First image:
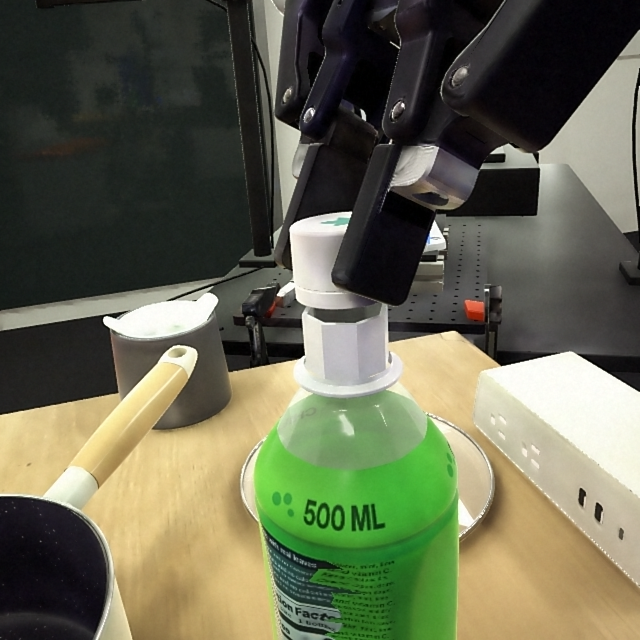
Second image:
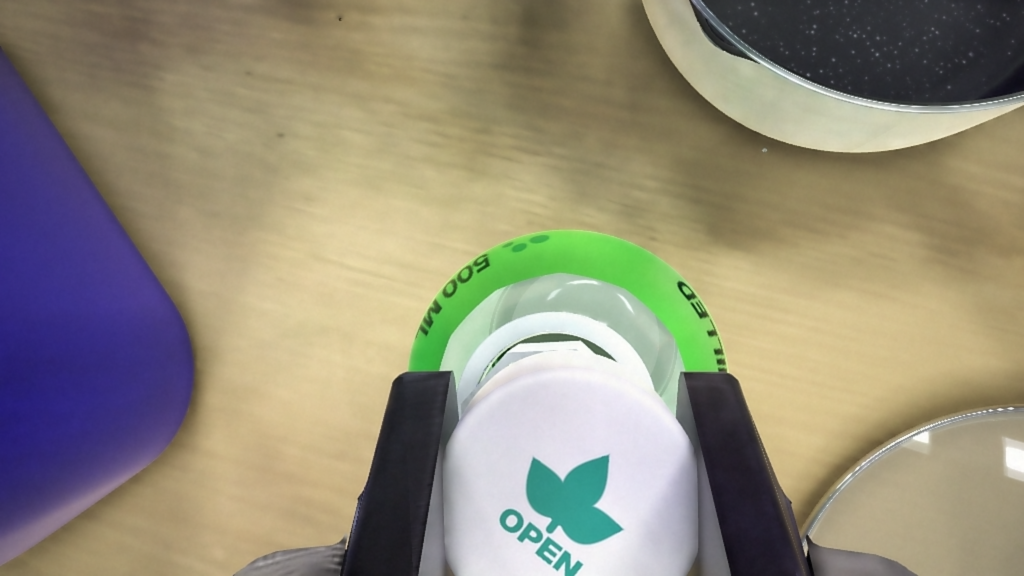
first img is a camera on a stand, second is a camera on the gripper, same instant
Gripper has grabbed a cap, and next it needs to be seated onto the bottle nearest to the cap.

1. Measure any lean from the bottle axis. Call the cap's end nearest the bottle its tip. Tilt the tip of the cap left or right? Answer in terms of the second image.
Right
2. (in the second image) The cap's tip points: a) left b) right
a
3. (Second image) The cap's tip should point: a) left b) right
b
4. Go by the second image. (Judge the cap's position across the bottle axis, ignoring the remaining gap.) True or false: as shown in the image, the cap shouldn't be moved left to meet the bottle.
False
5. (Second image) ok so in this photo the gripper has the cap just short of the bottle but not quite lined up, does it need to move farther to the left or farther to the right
farther to the left
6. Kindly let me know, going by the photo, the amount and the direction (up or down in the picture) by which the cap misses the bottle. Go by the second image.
Down, 3 mm
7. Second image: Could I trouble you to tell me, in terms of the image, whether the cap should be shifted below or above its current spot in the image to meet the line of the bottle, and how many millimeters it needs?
Above, 3 mm
